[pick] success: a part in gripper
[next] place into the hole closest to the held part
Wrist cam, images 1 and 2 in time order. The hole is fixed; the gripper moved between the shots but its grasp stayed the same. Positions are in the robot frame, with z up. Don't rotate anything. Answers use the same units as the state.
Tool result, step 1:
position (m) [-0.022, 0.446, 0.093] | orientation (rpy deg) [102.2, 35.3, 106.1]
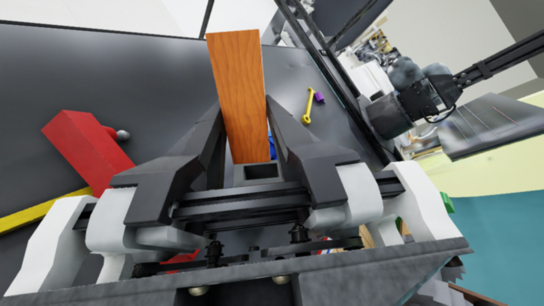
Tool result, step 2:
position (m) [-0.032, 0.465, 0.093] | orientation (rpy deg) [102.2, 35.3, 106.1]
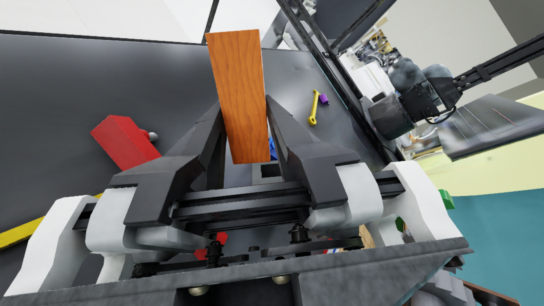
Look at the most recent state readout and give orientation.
[102.2, 35.3, 106.1]

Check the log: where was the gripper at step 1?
[-0.022, 0.446, 0.093]
